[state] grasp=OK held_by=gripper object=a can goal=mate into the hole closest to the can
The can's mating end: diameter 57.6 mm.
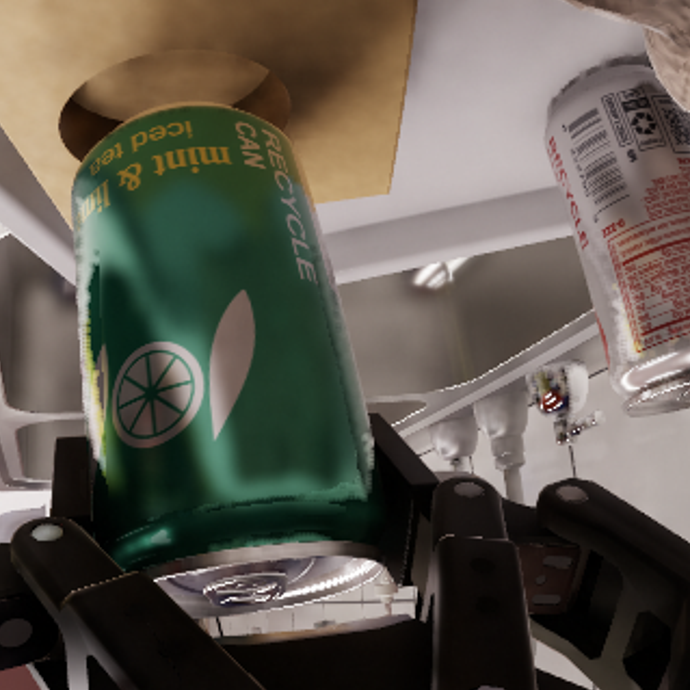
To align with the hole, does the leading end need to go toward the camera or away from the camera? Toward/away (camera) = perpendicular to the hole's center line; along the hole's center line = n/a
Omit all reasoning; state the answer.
toward

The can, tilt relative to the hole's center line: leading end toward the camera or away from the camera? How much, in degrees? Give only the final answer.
away, 11 degrees

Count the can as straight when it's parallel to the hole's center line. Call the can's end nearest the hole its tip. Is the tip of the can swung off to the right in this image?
No.

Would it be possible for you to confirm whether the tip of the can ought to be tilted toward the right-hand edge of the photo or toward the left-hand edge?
It ought to be tilted toward the right-hand edge.

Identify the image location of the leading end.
x=183, y=166

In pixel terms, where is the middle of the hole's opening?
x=175, y=123

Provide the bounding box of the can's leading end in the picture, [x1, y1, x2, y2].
[90, 98, 275, 224]

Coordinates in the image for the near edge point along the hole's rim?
x=164, y=51

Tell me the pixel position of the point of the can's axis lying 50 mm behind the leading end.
x=213, y=339

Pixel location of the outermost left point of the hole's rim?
x=61, y=139

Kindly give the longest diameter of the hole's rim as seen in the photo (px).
233 px

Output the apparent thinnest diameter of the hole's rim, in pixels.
129 px

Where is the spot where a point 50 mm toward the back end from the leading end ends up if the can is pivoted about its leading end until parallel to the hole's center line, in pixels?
x=206, y=357

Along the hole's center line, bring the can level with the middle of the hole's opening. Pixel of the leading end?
x=177, y=128
